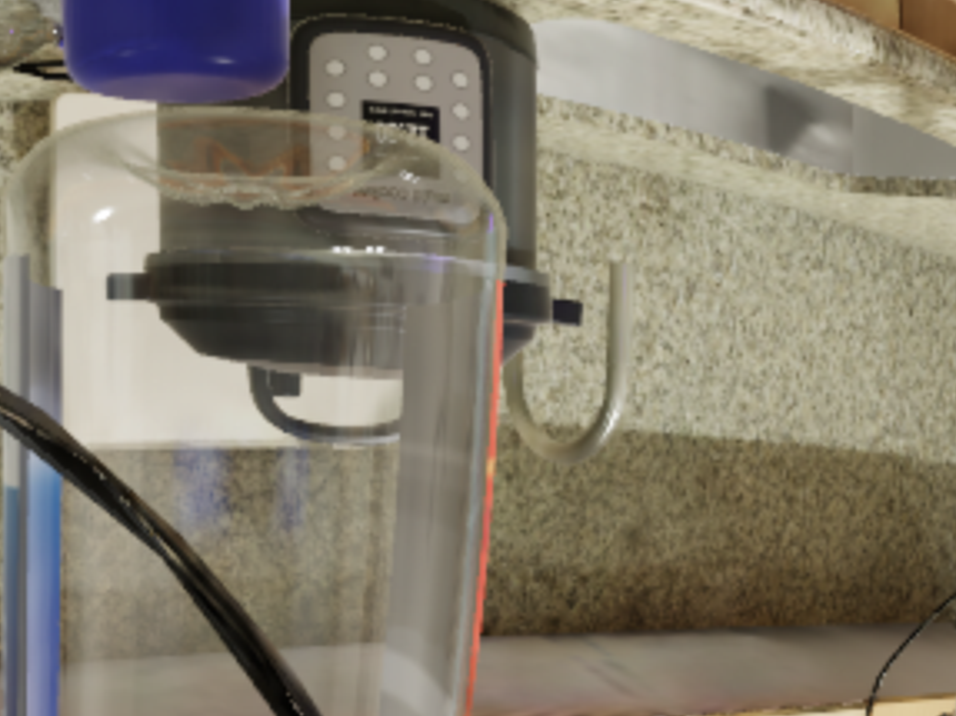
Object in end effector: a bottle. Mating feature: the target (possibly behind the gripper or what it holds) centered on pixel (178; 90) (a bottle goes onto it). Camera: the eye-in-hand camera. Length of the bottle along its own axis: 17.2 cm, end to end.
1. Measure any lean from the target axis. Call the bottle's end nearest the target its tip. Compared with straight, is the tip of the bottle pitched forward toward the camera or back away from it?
The tip is pitched back away from the camera.

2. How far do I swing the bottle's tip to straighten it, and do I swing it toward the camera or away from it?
4°, toward the camera

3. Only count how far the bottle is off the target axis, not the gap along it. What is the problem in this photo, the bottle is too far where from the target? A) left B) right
B

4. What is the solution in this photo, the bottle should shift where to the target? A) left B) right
A

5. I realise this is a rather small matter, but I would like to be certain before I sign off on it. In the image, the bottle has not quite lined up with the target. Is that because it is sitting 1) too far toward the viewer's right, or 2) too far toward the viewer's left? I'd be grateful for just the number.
1
